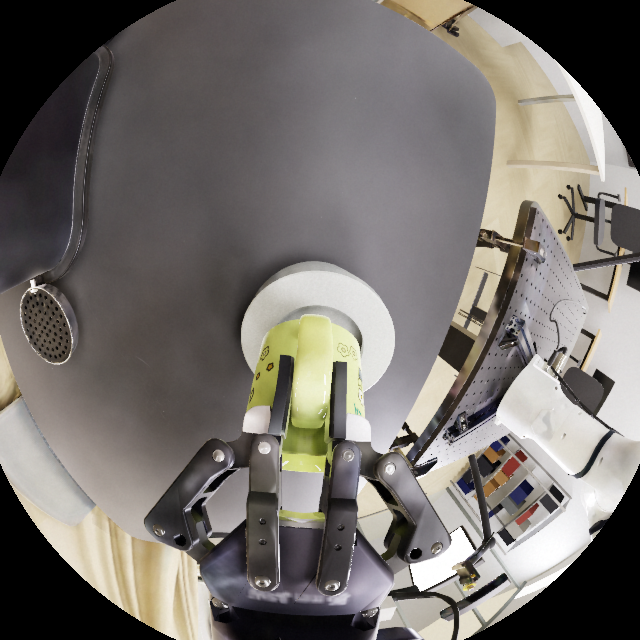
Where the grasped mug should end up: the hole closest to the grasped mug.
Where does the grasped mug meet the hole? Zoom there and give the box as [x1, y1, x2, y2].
[180, 260, 430, 510]
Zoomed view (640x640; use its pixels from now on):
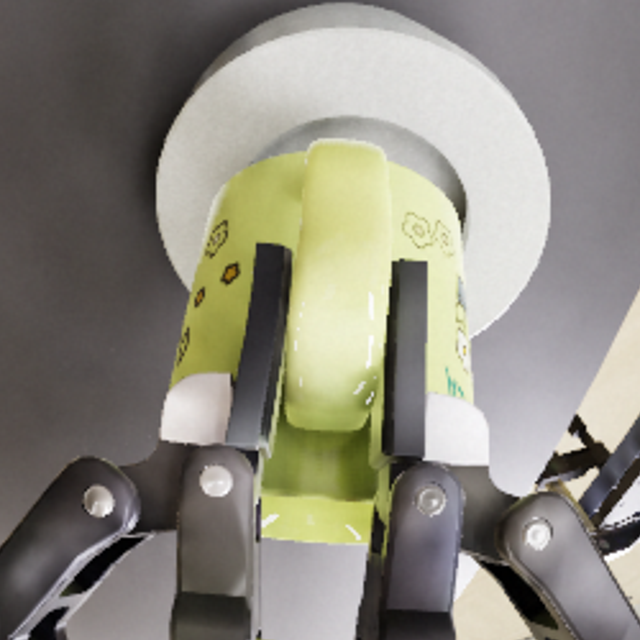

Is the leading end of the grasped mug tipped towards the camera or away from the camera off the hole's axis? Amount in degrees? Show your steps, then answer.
Leading end at (334, 233)
50 mm back along its center line: (323, 372)
If it were straight, that would be at (322, 332)
The difference has a component of 48.4 px away from the camera
At about 2.55 px/mm, that's 48.4 / 2.55 = 19.0 mm
Its tail end leans asin(19.0 / 50) = 22° that way, so its leading end points towards the camera
So: 22° towards

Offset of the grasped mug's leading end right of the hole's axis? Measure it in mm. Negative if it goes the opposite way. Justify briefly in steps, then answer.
Leading end at (334, 233), hole at (350, 227)
Gap along the axis ≈ 17.8 mm
Pushed straight in, it lands at (337, 206)
Its miss has a component of 15.4 px left
Scale that way ≈ 2.76 px/mm
Offset = 15.4 / 2.76 = 5.6 mm
So: -5.6

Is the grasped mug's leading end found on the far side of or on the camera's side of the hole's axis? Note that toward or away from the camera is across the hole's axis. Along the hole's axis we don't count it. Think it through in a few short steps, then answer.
Leading end at (334, 233), hole at (350, 227)
Gap along the axis ≈ 17.8 mm
Pushed straight in, it lands at (337, 206)
Its miss has a component of 19.6 px towards the camera
Scale that way ≈ 2.36 px/mm
Offset = 19.6 / 2.36 = 8.3 mm
So: Camera's side

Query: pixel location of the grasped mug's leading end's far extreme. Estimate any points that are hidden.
(328, 293)

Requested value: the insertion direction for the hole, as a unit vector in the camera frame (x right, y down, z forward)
[0.03, -0.42, 0.91]

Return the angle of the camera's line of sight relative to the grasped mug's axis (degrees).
55

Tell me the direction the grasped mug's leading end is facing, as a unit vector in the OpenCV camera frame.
[0.04, -0.74, 0.68]

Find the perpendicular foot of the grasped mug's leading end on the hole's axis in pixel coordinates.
(348, 255)
